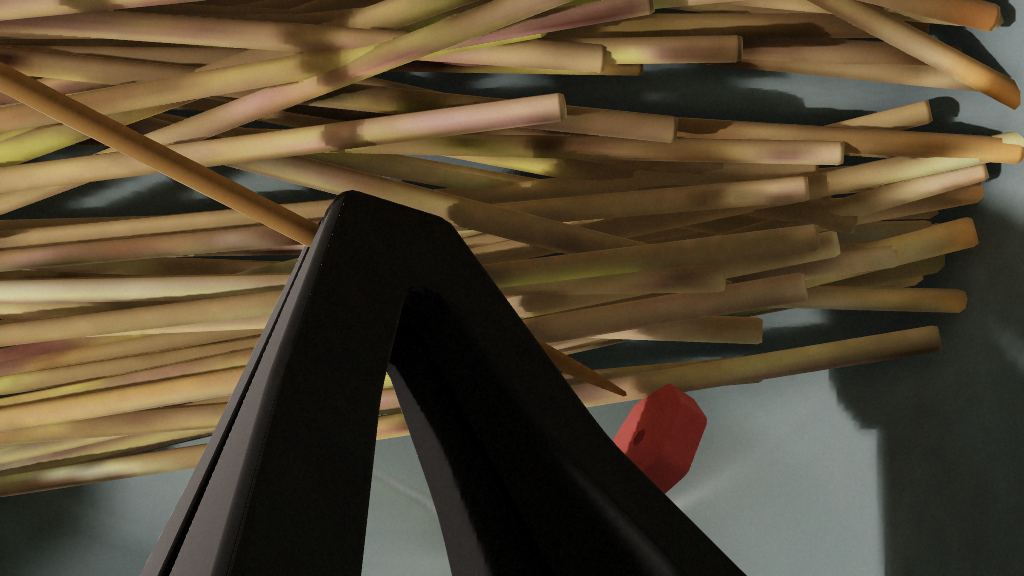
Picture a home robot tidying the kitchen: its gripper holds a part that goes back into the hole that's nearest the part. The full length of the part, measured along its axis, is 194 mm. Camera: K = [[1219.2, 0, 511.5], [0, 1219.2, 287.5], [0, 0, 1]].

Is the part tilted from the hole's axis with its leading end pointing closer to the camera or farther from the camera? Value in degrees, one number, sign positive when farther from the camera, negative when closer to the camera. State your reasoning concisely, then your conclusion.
If it were straight, the part would be seen about 69° from end-on
It's seen about 63° from end-on
Its back end leans 69 - 63 = 6° closer to the camera, so its leading end points farther from the camera
Answer: 6
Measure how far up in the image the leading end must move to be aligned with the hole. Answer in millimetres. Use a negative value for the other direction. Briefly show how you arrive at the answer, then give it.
Leading end at [626, 395], hole at [639, 437]
Gap along the axis ≈ 3.0 mm
Pushed straight in, it lands at [646, 408]
Its miss has a component of 27.9 px up in the image
Scale that way ≈ 8.42 px/mm
Offset = 27.9 / 8.42 = 3.3 mm
Answer: -3.3
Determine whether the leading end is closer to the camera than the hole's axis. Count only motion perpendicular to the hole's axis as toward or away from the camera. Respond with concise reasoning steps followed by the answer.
Leading end at [626, 395], hole at [639, 437]
Gap along the axis ≈ 3.0 mm
Pushed straight in, it lands at [646, 408]
Its miss has a component of 9.9 px farther from the camera
Scale that way ≈ 3.2 px/mm
Offset = 9.9 / 3.2 = 3.1 mm
Answer: no
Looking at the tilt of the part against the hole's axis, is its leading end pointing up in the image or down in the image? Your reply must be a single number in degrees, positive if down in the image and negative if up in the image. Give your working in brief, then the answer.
Leading end at [626, 395]
50 mm back along its center line: [248, 202]
If it were straight, that would be at [272, 155]
The difference has a component of 52.3 px down in the image
At about 9.28 px/mm, that's 52.3 / 9.28 = 5.6 mm
Its back end leans asin(5.6 / 50) = 6° that way, so its leading end points up in the image
Answer: -6
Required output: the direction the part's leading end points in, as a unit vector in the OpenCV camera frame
[0.83, 0.44, 0.34]
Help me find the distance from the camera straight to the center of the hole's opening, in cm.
14.5 cm
